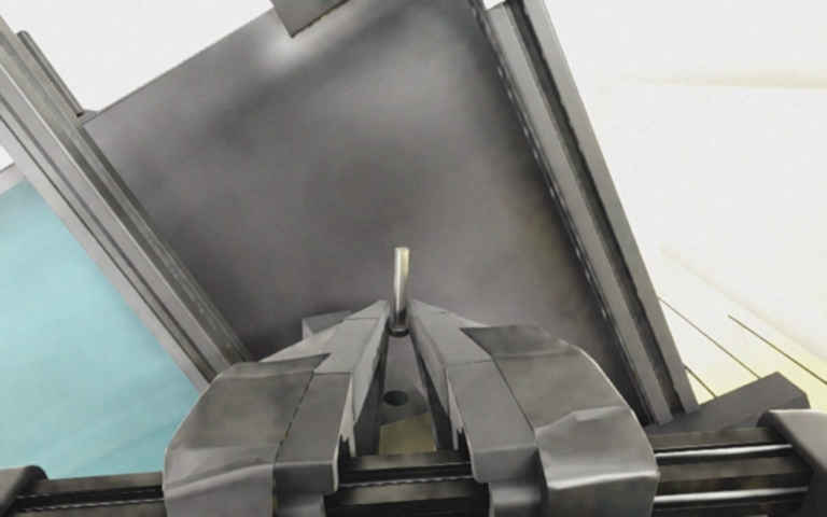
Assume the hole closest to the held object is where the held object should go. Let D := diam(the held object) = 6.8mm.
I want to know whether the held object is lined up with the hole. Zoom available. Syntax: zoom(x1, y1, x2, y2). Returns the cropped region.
zoom(280, 230, 510, 460)
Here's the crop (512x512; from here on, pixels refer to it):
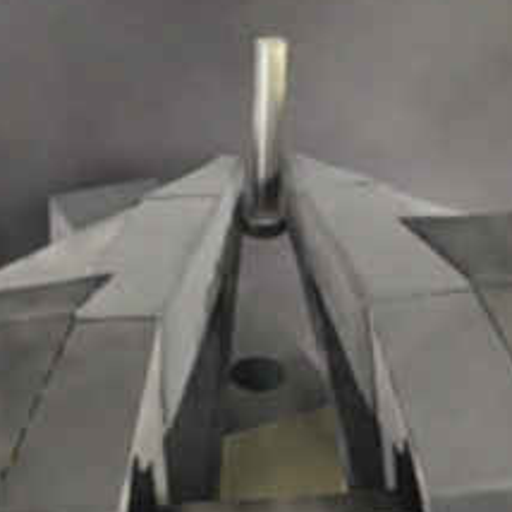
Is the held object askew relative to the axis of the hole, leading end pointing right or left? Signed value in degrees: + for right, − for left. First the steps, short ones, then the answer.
Leading end at (263, 229)
20 mm back along its center line: (267, 101)
If it were straight, that would be at (267, 101)
The difference has a component of 0.3 px left
At about 7.13 px/mm, that's 0.3 / 7.13 = 0.0 mm
Its rear end leans asin(0.0 / 20) = 0° that way
Final answer: 0
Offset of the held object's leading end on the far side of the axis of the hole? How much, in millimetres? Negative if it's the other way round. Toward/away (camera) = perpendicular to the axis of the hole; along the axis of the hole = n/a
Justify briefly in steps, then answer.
Leading end at (263, 229), hole at (257, 373)
Gap along the axis ≈ 21.2 mm
Pushed straight in, it lands at (259, 353)
Its miss has a component of 19.9 px away from the camera
Scale that way ≈ 3.94 px/mm
Offset = 19.9 / 3.94 = 5.1 mm
Final answer: 5.1
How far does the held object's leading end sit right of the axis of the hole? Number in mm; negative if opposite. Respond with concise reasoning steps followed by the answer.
Leading end at (263, 229), hole at (257, 373)
Gap along the axis ≈ 21.2 mm
Pushed straight in, it lands at (259, 353)
Its miss has a component of 1.7 px right
Scale that way ≈ 6.65 px/mm
Offset = 1.7 / 6.65 = 0.3 mm
Final answer: 0.3
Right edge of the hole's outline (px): (286, 374)
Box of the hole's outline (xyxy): [228, 356, 286, 391]
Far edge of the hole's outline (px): (258, 356)
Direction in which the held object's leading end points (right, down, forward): [-0.03, 0.95, 0.32]
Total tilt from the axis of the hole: 1°
